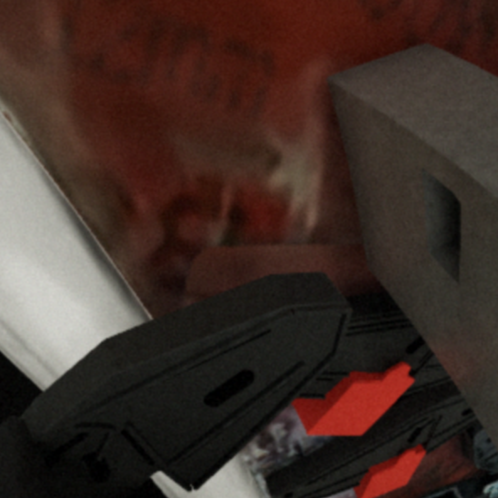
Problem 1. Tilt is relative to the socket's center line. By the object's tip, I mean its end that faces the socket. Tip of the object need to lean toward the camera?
No
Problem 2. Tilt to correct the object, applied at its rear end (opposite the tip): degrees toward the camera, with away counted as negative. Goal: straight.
10°
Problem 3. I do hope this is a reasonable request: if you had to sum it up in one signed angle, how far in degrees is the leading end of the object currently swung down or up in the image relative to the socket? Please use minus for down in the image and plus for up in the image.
+11°
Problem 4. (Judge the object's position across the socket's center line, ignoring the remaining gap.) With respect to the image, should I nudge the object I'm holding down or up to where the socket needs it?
up
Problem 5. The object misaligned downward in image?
Yes
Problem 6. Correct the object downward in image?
No
